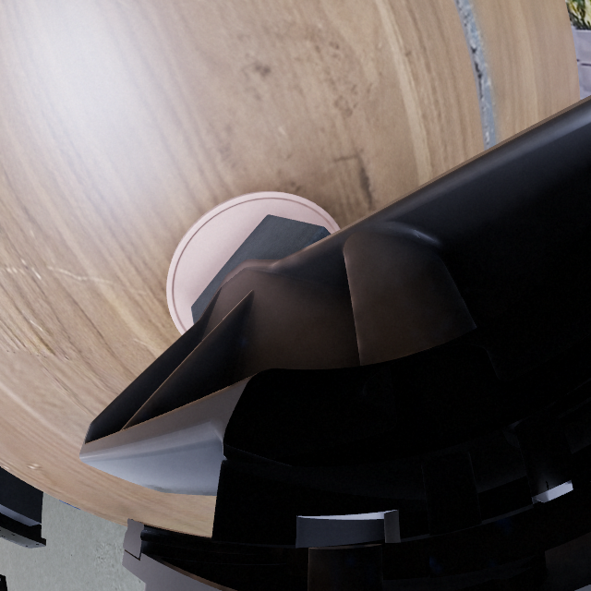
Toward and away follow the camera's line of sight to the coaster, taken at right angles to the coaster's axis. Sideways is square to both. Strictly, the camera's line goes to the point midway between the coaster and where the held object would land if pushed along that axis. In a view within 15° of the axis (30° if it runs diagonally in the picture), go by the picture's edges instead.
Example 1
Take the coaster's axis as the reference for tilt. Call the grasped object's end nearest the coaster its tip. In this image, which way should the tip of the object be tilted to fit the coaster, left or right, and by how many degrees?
Right, 5 degrees

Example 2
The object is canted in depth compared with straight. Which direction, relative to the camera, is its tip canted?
Away from the camera

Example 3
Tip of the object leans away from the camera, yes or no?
Yes
